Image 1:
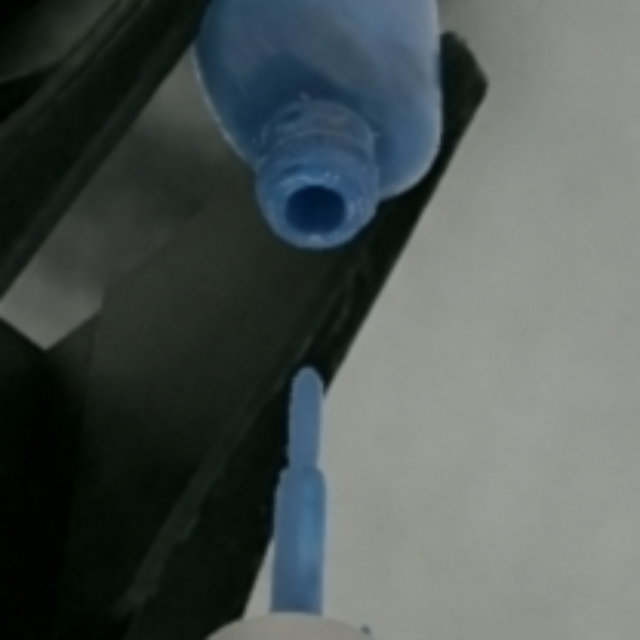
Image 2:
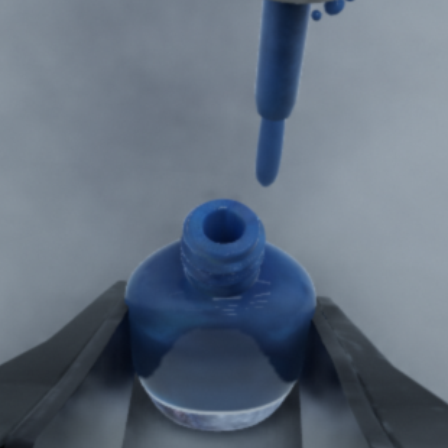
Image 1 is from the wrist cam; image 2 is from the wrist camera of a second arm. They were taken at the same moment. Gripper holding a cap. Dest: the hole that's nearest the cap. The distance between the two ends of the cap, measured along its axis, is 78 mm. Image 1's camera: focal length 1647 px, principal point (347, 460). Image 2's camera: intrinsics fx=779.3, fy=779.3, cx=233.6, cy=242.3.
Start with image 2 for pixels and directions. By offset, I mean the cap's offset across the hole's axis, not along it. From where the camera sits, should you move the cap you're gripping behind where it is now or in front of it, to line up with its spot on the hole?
Behind
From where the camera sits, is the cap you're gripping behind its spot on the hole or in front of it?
In front
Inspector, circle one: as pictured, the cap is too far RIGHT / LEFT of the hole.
Right
